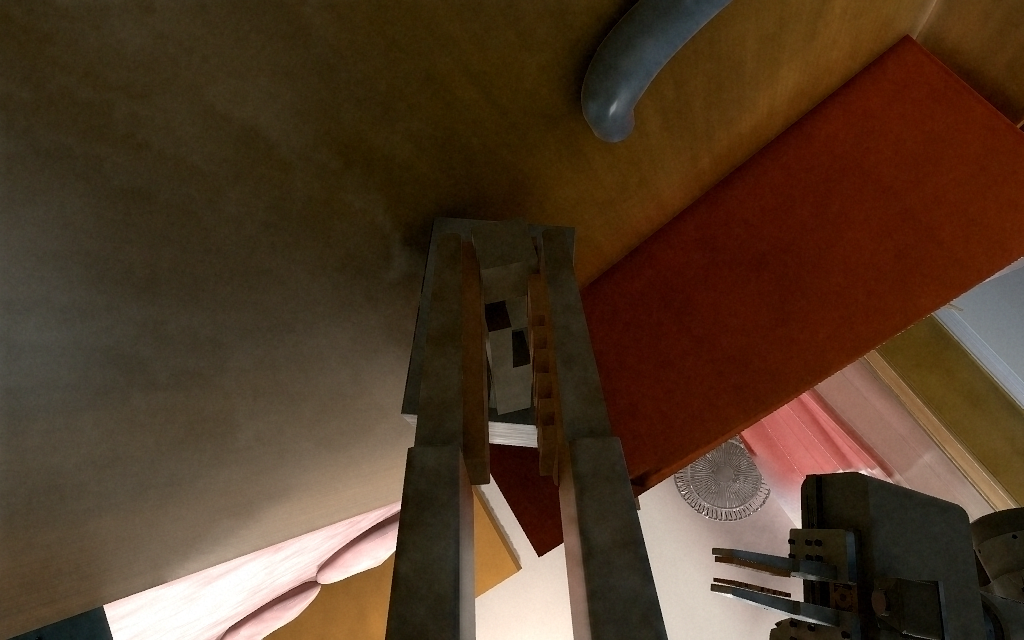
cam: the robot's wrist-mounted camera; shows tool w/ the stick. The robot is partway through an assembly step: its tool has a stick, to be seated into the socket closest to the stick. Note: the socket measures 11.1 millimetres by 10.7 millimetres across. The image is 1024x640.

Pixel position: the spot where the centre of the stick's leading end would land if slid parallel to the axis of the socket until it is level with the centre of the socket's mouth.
[510, 398]
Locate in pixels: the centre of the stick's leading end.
[510, 396]
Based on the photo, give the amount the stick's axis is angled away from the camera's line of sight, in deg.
20°
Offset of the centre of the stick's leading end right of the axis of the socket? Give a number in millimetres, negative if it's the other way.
0.2
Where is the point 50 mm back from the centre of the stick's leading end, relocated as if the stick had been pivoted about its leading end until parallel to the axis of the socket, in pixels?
[507, 339]
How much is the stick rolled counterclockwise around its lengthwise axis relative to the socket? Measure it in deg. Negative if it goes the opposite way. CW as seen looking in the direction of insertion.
19
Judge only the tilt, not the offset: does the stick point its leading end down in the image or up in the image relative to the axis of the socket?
Down
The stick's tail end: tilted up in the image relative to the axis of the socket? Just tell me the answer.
Yes
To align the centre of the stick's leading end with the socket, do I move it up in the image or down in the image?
Up
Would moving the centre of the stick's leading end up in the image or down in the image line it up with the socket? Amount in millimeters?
Up, 2.2 mm
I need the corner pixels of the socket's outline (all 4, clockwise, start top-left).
[492, 370], [530, 374], [527, 410], [488, 407]
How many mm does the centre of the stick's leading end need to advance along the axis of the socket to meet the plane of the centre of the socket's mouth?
Hard to tell when looking along the axis: about 0 to 14 mm. A look from the side would settle it.
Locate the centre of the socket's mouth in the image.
[510, 390]
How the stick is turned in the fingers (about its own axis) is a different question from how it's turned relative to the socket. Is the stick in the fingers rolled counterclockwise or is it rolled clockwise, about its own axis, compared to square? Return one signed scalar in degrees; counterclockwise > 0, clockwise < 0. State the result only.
11
